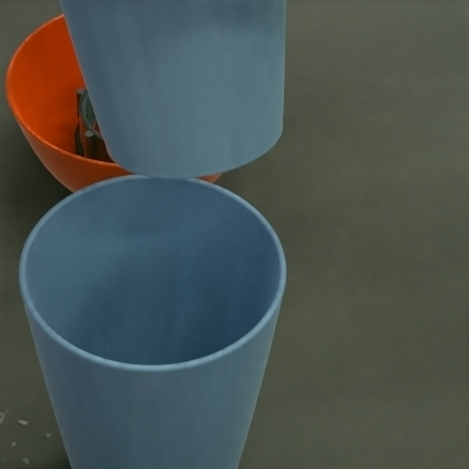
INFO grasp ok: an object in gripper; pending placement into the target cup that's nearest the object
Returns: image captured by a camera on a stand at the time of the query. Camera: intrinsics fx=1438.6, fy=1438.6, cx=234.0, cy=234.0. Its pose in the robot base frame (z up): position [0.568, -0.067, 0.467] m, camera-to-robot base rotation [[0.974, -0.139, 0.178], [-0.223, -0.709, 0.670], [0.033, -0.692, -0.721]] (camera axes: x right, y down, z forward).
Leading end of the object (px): (194, 136)
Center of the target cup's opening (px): (153, 264)
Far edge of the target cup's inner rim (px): (154, 176)
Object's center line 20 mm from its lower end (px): (186, 78)
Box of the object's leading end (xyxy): [106, 96, 282, 180]
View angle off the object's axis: 63°
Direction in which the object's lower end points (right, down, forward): [0.11, 0.85, 0.52]
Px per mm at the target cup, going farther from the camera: 2.3
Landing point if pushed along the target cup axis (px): (193, 222)
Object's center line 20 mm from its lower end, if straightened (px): (195, 87)

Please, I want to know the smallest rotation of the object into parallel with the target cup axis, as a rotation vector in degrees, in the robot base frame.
[16, 5, 0]

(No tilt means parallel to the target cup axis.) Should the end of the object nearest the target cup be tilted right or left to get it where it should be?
left

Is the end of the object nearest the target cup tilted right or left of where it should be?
right

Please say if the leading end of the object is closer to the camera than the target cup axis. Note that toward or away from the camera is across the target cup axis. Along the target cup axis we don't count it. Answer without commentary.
No

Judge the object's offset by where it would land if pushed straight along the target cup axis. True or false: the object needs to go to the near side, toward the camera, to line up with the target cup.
True

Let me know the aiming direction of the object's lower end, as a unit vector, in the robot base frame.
[0.08, -0.28, -0.96]

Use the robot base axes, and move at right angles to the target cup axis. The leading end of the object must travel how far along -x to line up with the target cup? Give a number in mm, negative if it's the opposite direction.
16.5

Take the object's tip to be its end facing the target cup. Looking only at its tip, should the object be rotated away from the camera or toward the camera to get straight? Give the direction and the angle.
Away from the camera, 15°

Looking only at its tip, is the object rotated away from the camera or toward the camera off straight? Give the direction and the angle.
Toward the camera, 15°
